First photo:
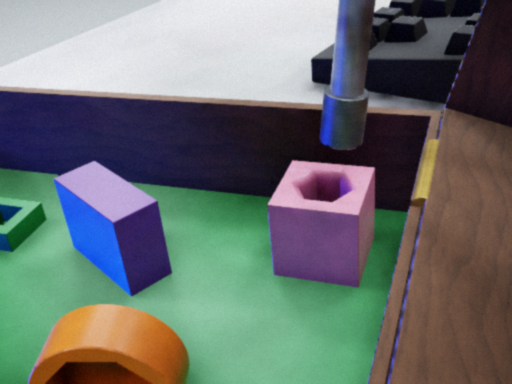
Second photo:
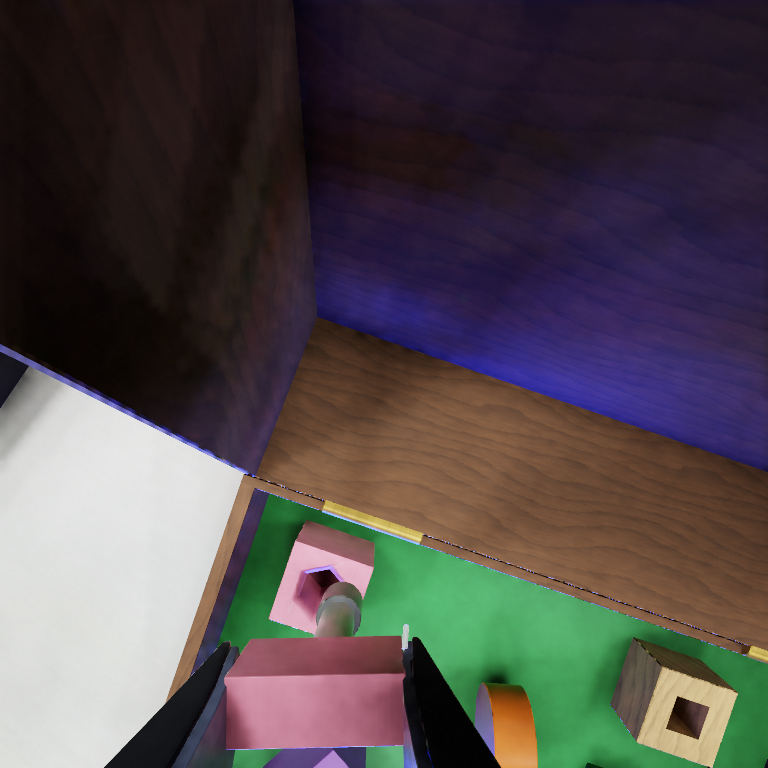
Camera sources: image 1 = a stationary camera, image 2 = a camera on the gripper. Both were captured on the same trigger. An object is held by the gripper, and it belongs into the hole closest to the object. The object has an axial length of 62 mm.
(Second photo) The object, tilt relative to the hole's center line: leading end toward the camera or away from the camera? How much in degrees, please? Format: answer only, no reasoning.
away, 7°
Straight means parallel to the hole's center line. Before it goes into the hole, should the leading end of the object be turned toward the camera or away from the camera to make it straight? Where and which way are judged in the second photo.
toward
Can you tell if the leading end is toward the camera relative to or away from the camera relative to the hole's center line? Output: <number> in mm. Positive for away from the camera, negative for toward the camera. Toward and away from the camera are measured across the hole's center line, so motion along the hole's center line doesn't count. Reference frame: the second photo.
-6
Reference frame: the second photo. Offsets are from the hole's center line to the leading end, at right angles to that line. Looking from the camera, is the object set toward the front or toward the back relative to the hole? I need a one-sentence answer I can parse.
It is set toward the front.
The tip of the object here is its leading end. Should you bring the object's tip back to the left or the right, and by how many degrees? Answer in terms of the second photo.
The left, 2°
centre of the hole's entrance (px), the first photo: (322, 185)
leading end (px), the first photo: (340, 140)
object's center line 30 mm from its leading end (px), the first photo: (353, 28)
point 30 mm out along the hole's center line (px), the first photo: (319, 89)
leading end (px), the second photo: (342, 602)
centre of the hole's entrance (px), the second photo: (321, 593)
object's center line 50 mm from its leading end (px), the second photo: (322, 680)
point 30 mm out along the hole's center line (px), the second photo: (308, 639)
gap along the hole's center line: 18 mm
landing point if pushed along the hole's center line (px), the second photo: (346, 578)
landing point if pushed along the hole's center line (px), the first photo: (342, 198)
